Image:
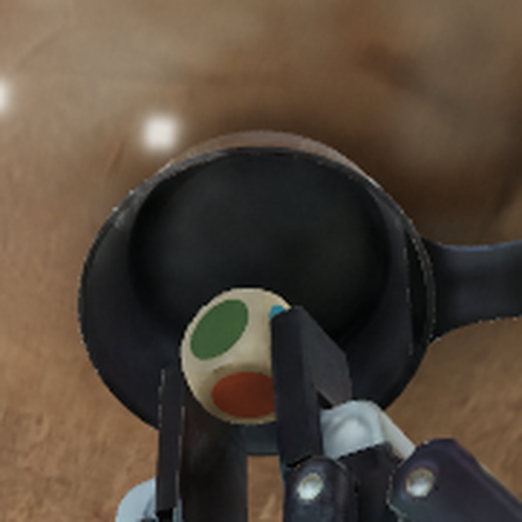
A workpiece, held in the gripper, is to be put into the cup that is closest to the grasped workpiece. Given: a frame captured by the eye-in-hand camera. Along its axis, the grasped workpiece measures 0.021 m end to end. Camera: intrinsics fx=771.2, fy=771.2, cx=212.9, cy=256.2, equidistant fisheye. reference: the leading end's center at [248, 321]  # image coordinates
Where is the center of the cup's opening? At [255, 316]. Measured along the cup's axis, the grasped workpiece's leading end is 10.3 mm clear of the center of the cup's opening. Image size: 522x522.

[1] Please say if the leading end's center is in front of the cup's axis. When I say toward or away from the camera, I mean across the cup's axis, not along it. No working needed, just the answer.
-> yes
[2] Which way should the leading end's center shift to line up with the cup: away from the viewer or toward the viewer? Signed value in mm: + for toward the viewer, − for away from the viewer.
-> -4
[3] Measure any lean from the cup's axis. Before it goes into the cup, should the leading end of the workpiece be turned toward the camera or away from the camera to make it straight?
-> away
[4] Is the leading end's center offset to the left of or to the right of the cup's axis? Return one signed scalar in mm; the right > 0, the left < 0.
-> -2
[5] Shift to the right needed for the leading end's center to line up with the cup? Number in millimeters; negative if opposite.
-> 2
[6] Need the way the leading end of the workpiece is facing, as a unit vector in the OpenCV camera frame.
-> [0.04, -0.65, 0.75]
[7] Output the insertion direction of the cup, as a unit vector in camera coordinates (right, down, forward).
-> [0.07, -0.38, 0.92]
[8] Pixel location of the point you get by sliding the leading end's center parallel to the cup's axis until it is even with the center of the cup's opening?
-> [249, 300]
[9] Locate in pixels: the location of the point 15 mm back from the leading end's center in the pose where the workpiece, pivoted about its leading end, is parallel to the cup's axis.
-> [245, 354]
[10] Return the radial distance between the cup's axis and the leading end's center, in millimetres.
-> 4 mm
